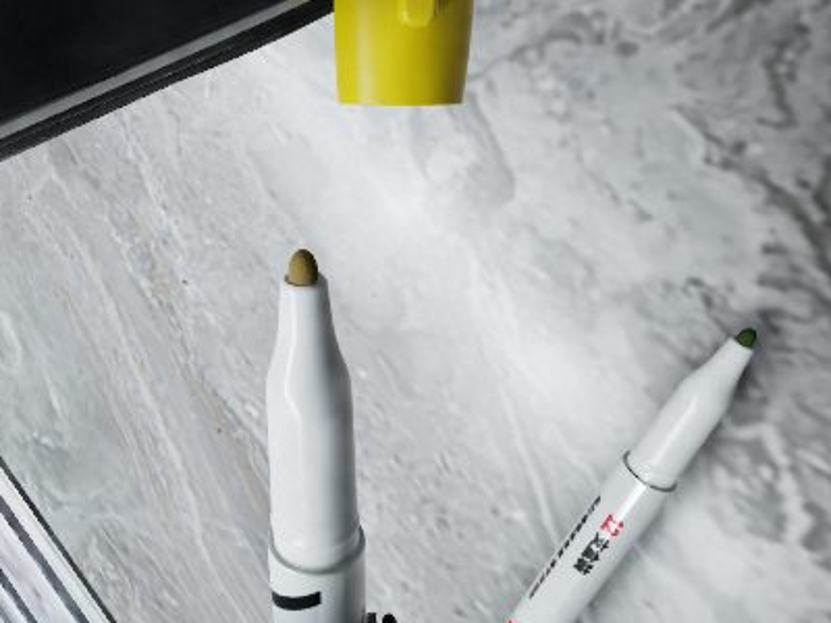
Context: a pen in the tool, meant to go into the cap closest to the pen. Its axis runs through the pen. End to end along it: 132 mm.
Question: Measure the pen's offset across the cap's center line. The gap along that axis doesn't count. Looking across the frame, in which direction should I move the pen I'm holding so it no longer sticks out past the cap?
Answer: To the right.

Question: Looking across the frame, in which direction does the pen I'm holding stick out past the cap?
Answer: To the left.

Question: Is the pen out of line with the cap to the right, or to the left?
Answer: left

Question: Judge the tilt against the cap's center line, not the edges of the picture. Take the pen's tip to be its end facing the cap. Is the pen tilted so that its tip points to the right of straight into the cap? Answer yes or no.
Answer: no

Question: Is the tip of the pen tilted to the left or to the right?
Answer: The tip is tilted to the left.

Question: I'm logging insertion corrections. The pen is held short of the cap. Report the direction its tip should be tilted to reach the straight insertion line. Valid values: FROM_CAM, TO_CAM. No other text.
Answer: FROM_CAM

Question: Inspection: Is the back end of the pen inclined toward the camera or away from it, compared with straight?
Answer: The back end is inclined 12° away from the camera.
